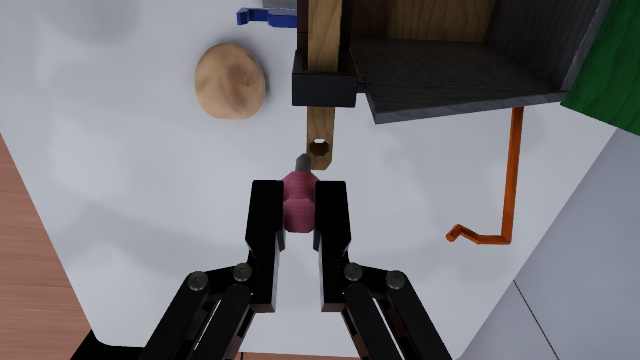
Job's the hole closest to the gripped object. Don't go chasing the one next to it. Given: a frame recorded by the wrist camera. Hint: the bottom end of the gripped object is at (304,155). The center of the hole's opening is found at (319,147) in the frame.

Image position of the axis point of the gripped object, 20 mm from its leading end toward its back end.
(301,190)
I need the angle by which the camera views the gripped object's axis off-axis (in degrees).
31.0
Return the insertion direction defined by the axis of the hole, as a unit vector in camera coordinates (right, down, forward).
[-0.01, -0.58, 0.81]
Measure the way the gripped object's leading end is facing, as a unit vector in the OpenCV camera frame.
[0.01, -0.57, 0.82]
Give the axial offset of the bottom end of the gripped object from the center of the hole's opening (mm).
1
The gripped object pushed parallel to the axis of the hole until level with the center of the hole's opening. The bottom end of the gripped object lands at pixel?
(304,153)
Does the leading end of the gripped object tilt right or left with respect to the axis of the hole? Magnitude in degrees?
1.4° right
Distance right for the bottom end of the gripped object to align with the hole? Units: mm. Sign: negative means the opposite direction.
5
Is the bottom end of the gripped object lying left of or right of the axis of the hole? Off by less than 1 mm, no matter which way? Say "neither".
Left
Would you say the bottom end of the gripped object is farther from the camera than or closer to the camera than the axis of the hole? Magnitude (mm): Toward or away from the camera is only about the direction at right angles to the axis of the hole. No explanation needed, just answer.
3 mm farther
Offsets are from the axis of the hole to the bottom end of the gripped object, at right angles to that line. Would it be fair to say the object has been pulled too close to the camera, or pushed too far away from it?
pushed
